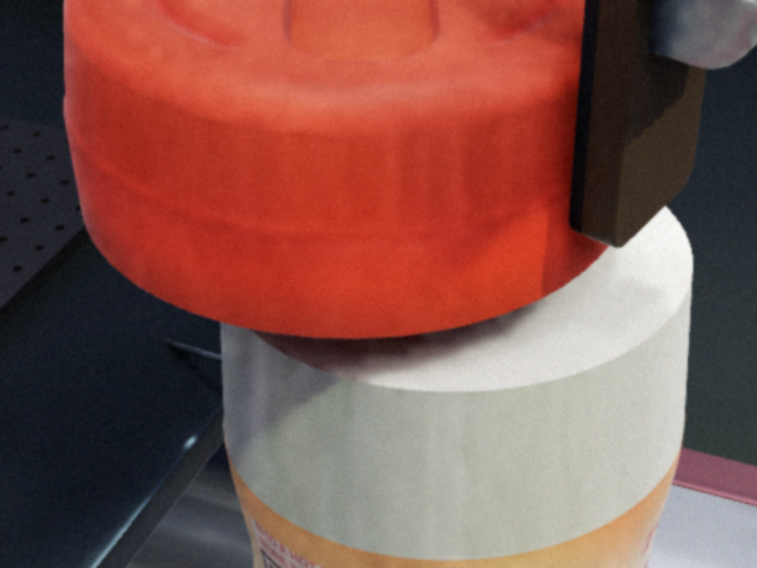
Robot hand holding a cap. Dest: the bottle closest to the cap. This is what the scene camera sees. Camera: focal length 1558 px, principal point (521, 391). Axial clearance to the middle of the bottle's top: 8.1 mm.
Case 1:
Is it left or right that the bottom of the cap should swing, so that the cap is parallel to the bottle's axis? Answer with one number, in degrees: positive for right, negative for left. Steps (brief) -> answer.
Bottom at (359, 186)
20 mm back along its center line: (358, 57)
If it were straight, that would be at (356, 55)
The difference has a component of 2.2 px right
At about 7.59 px/mm, that's 2.2 / 7.59 = 0.3 mm
Its tail end leans asin(0.3 / 20) = 1° that way, so its bottom points left
Answer: 1
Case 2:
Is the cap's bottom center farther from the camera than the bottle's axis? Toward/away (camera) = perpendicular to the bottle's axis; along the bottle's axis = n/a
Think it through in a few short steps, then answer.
Bottom at (359, 186), bottle at (457, 248)
Gap along the axis ≈ 8.1 mm
Pushed straight on, it lands at (360, 235)
Its miss has a component of 13.0 px farther from the camera
Scale that way ≈ 3.8 px/mm
Offset = 13.0 / 3.8 = 3.4 mm
Answer: yes
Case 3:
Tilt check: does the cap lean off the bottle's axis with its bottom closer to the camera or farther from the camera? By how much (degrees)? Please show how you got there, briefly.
Bottom at (359, 186)
20 mm back along its center line: (358, 57)
If it were straight, that would be at (356, 55)
The difference has a component of 1.6 px closer to the camera
At about 3.41 px/mm, that's 1.6 / 3.41 = 0.5 mm
Its tail end leans asin(0.5 / 20) = 1° that way, so its bottom points farther from the camera
Answer: farther, 1 degree
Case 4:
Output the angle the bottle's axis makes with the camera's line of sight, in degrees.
57 degrees
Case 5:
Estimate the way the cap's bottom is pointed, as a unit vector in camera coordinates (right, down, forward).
[-0.06, 0.77, 0.63]
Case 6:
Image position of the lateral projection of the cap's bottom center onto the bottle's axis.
(458, 199)
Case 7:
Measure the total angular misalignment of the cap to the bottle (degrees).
2 degrees
